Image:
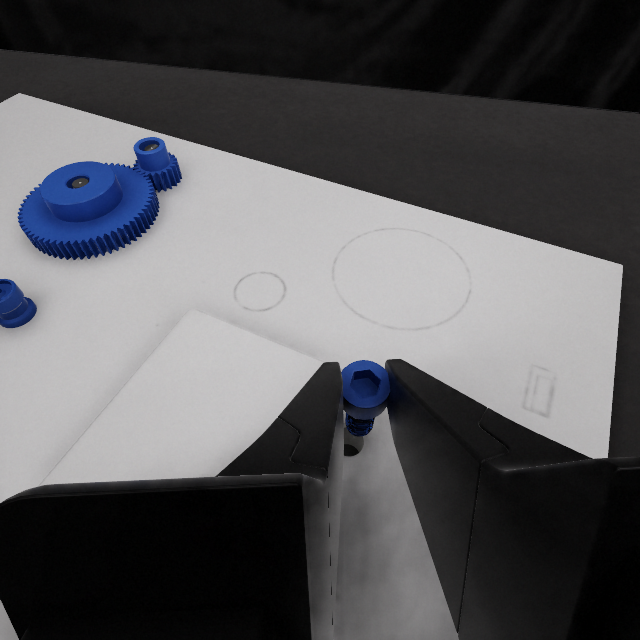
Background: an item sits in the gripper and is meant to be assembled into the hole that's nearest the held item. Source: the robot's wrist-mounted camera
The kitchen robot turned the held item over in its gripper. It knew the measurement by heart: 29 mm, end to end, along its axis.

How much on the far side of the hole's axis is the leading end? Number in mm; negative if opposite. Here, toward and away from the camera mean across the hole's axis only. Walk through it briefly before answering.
Leading end at (359, 422), hole at (348, 441)
Gap along the axis ≈ 5.5 mm
Pushed straight in, it lands at (357, 430)
Its miss has a component of 12.6 px to the far side
Scale that way ≈ 3.1 px/mm
Offset = 12.6 / 3.1 = 4.1 mm
Answer: 4.1
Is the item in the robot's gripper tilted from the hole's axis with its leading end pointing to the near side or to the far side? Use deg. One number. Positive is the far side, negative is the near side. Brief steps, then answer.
If it were straight, the item would be seen about 24° from end-on
It's seen about 20° from end-on
Its top leans 24 - 20 = 4° to the near side, so its leading end points to the far side
Answer: 4
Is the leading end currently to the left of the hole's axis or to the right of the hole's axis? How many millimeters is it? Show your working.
Leading end at (359, 422), hole at (348, 441)
Gap along the axis ≈ 5.5 mm
Pushed straight in, it lands at (357, 430)
Its miss has a component of 7.6 px right
Scale that way ≈ 3.27 px/mm
Offset = 7.6 / 3.27 = 2.3 mm
Answer: right, 2.3 mm
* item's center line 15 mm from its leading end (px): (361, 403)
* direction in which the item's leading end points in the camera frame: [0.03, 0.55, 0.84]
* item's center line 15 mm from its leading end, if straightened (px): (362, 400)
